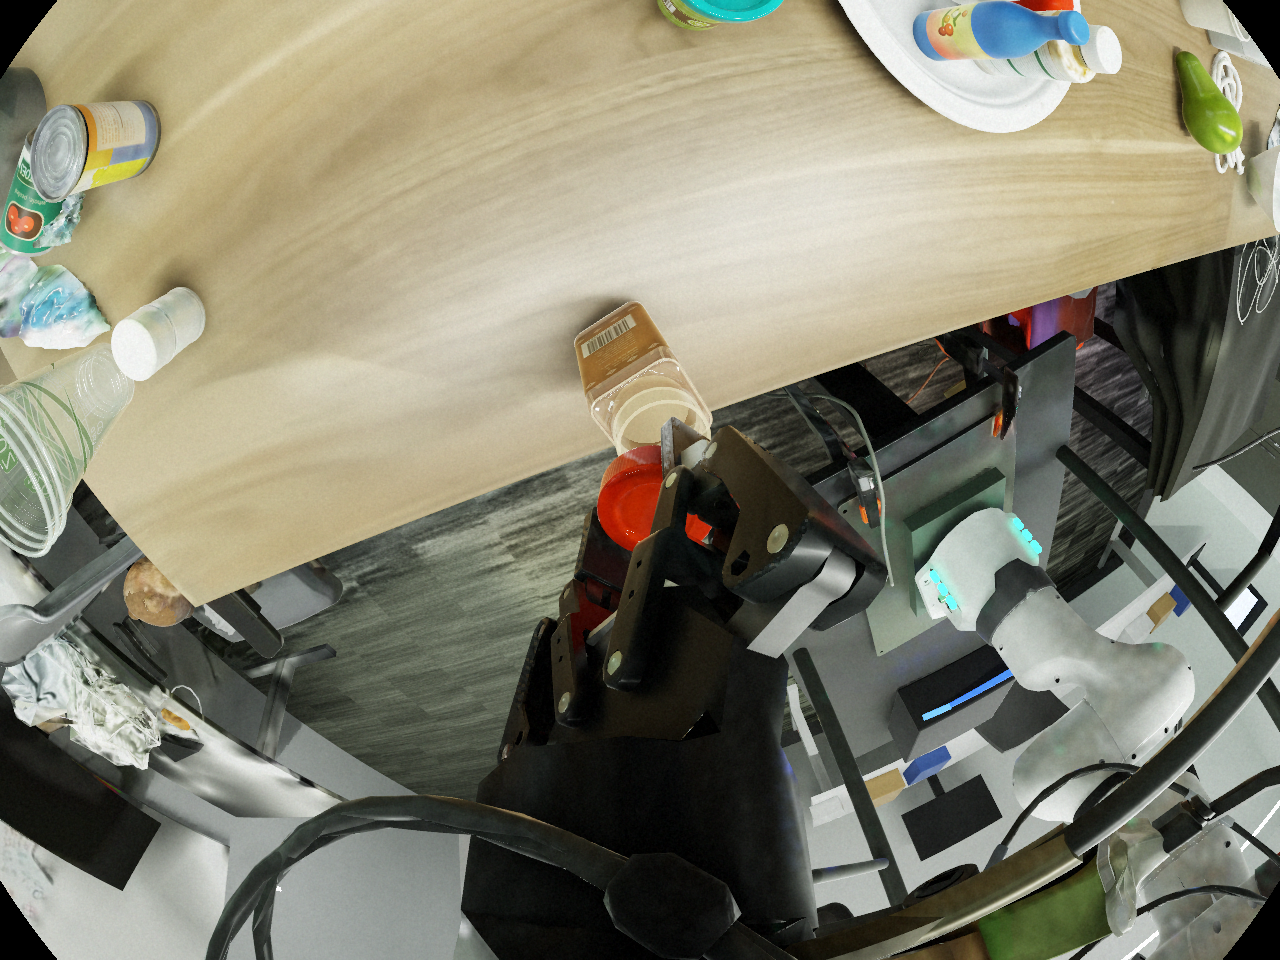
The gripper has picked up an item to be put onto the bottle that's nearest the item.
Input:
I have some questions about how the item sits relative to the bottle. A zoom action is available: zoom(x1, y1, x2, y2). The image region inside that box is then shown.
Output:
zoom(510, 340, 790, 620)
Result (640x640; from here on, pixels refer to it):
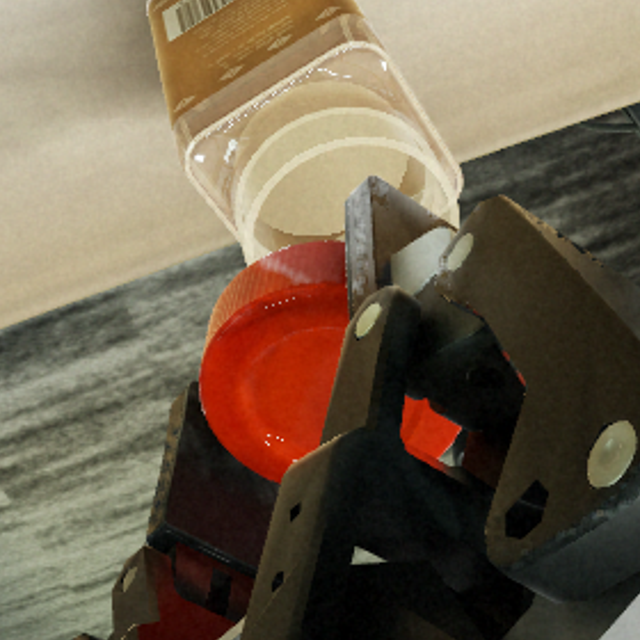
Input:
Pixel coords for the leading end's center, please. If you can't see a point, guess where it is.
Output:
(336, 347)
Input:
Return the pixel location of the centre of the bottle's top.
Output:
(353, 234)
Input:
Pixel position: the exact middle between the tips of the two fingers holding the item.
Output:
(314, 311)
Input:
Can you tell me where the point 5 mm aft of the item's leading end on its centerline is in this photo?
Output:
(335, 365)
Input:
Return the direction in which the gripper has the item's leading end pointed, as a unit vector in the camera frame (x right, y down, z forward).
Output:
[0.06, -0.57, 0.82]
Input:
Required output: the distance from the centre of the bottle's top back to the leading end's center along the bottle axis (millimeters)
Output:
8
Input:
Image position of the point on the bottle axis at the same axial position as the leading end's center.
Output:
(363, 258)
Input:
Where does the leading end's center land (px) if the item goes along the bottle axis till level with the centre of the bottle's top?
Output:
(327, 321)
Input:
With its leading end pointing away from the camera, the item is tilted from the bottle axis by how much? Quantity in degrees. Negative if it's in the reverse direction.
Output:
6
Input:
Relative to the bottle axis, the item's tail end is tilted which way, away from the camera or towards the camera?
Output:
Towards
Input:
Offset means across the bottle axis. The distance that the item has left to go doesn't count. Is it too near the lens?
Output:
No
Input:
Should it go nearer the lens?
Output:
Yes
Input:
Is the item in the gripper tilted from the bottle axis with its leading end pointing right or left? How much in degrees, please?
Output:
12° right
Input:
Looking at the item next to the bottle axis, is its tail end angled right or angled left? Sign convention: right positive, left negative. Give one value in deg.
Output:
-12
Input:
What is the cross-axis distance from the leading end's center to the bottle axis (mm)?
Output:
18
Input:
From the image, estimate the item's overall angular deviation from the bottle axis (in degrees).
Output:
14
